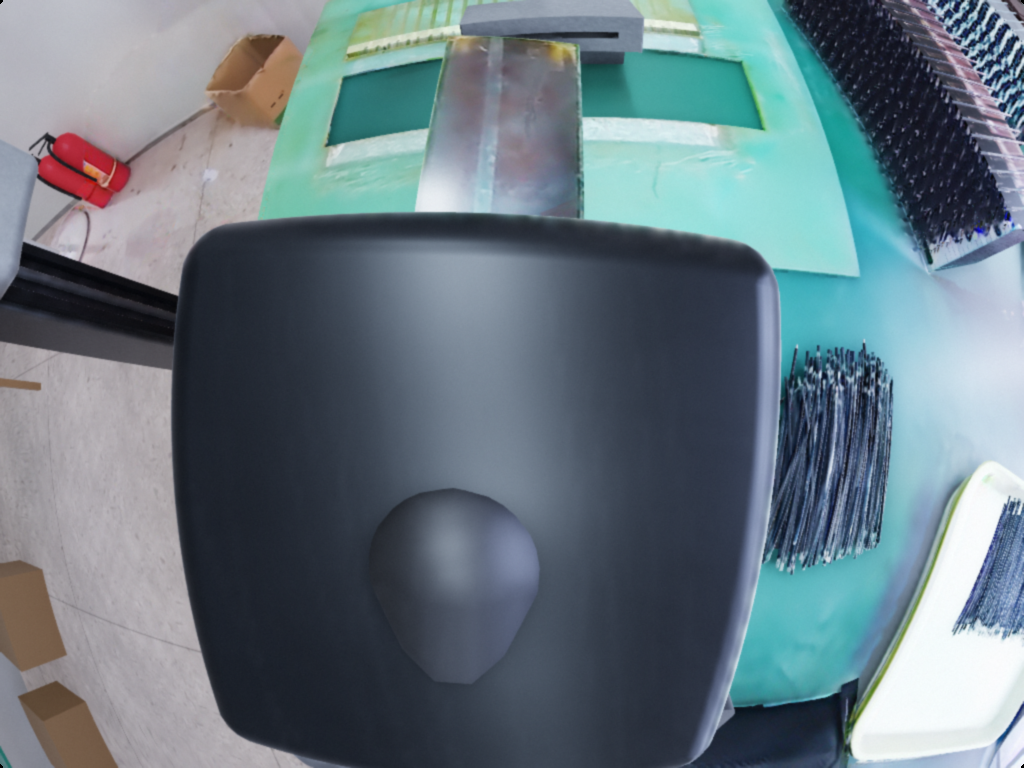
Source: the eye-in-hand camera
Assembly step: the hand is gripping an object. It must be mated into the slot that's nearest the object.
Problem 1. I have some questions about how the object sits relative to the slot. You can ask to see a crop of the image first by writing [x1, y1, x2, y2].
[310, 0, 620, 310]
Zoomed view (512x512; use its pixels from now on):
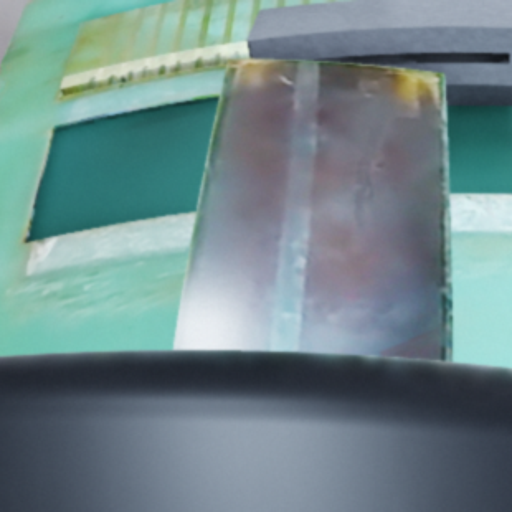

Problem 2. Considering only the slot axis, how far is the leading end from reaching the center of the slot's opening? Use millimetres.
0.7 mm

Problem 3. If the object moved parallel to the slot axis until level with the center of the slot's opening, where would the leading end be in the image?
(336, 64)

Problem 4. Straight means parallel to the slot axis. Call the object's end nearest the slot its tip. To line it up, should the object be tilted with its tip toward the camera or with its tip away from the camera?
Tilt it 20° with its tip away from the camera.

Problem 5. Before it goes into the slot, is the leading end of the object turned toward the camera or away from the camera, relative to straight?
toward

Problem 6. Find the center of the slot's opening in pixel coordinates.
(400, 58)

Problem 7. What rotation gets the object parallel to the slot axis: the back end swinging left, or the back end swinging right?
Right

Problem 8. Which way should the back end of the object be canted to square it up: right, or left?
It should be canted right.

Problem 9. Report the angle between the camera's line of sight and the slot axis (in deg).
18

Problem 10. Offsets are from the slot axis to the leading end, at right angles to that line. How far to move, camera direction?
0.9 mm toward the camera.

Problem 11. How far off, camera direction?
0.9 mm too far from the camera.

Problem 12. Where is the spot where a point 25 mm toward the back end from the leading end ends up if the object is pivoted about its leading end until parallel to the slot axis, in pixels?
(335, 89)

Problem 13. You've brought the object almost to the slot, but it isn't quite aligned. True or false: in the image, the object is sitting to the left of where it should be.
True

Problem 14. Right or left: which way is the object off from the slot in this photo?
It's off to the left.

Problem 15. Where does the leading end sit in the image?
(336, 65)

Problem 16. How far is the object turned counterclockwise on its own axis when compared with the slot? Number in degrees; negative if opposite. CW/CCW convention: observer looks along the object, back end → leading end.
-10

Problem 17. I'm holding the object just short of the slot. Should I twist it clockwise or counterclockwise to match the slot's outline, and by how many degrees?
Counterclockwise, 10 degrees.
